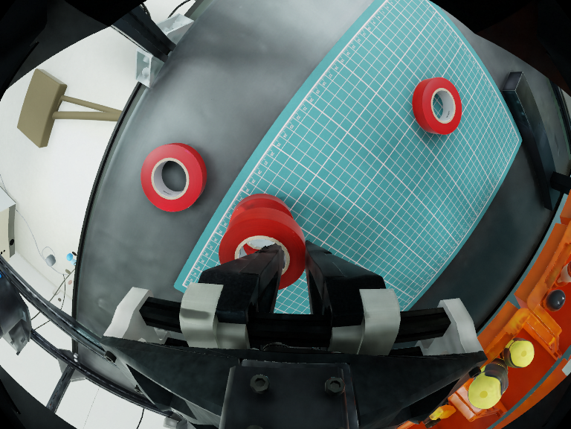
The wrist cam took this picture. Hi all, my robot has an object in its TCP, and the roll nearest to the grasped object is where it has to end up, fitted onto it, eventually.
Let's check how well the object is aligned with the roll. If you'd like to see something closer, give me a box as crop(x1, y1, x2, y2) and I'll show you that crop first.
crop(230, 160, 370, 300)
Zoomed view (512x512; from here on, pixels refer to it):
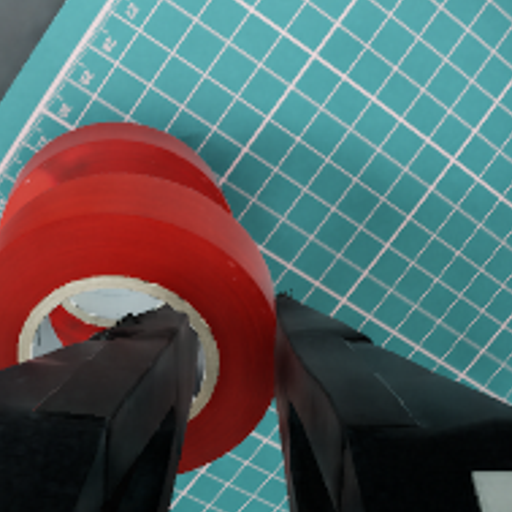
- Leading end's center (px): [126, 309]
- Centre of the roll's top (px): [116, 261]
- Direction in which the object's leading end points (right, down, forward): [0.00, -0.42, 0.91]
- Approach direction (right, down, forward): [-0.11, -0.35, 0.93]
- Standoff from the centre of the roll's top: 38 mm
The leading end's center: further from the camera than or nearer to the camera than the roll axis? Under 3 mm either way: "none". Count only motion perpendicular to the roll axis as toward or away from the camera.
Nearer
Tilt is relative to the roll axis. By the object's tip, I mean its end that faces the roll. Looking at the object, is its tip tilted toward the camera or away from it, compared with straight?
toward
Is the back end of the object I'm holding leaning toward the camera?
No.
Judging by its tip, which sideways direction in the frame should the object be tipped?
Left
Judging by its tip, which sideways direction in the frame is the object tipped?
Right
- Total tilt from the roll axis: 8°
